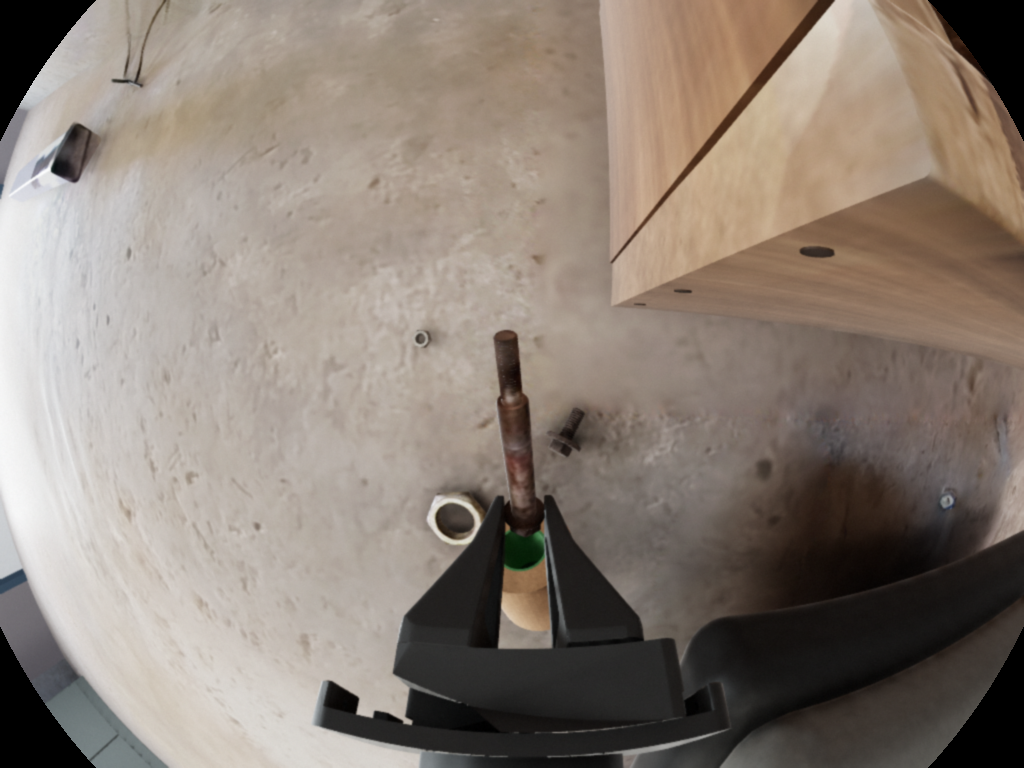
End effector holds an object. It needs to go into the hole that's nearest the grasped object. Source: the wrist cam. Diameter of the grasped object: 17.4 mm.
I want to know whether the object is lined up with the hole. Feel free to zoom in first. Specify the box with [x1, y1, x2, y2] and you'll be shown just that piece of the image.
[380, 420, 610, 650]
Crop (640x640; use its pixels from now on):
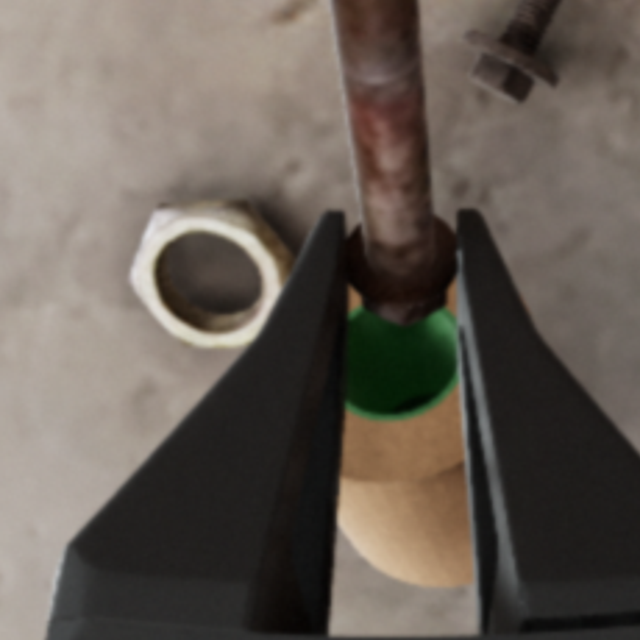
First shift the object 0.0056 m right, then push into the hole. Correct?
No. That move goes the wrong way. Tilt the object's tail end 7.2° left, pivoting on its leading end. Move the object 0.0056 m left. Then slide it straight in.
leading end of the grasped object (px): (405,289)
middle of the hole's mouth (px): (393,356)
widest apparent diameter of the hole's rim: 134 px
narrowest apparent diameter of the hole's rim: 112 px
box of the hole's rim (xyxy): [328, 300, 460, 414]
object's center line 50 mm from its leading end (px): (380,64)
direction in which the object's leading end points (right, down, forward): [0.08, 0.80, 0.59]
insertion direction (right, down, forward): [0.21, 0.78, 0.58]
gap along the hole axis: 0.0206 m
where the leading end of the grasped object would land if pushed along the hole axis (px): (427,352)
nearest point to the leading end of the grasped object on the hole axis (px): (367,294)
